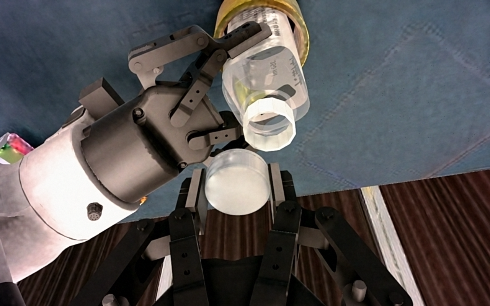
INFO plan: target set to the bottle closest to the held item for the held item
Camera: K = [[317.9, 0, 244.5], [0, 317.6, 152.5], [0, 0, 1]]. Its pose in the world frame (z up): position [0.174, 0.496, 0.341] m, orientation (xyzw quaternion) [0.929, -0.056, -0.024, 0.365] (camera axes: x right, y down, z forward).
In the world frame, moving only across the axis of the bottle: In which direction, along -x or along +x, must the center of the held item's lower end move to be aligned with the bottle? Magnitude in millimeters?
+x, 22.9 mm

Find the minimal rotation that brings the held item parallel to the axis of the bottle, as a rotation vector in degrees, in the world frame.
[9, -1, 0]

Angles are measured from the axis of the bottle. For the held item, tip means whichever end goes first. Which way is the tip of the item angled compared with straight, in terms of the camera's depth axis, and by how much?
Away from the camera, 9.3°

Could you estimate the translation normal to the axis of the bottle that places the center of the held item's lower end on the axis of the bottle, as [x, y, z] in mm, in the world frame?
[22.9, 16.5, 0.0]

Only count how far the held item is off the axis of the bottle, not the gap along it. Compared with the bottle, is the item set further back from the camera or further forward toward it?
Further back

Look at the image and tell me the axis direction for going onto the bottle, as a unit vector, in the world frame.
[0.00, 0.00, -1.00]

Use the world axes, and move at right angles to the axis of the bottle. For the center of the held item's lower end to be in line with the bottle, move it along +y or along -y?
+y
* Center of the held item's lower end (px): (237,174)
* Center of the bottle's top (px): (269,132)
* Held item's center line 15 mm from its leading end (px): (237,189)
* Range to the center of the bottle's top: 21.1 cm
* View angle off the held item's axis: 37.5°
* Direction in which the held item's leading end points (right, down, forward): [0.00, -0.55, 0.83]
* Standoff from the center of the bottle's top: 20.3 mm
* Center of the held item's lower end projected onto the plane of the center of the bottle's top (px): (238,153)
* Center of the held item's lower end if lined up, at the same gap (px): (271,153)
